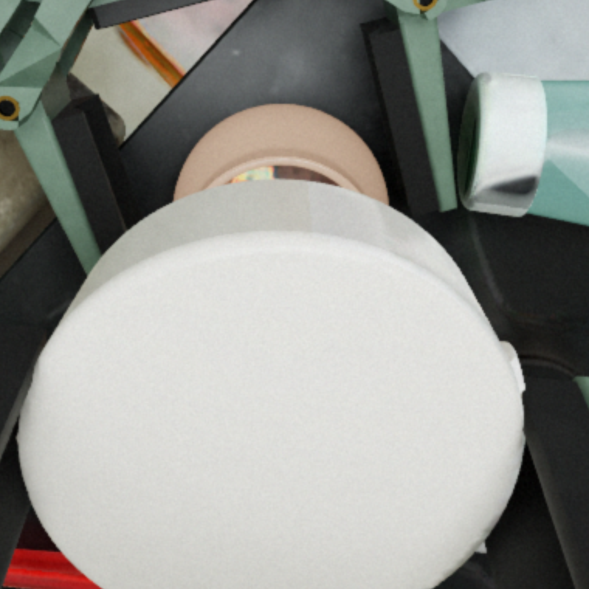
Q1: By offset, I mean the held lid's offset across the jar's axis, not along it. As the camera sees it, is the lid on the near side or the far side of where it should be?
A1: the near side

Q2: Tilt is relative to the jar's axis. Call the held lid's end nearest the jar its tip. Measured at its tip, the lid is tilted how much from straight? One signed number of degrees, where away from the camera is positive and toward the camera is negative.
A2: -9°
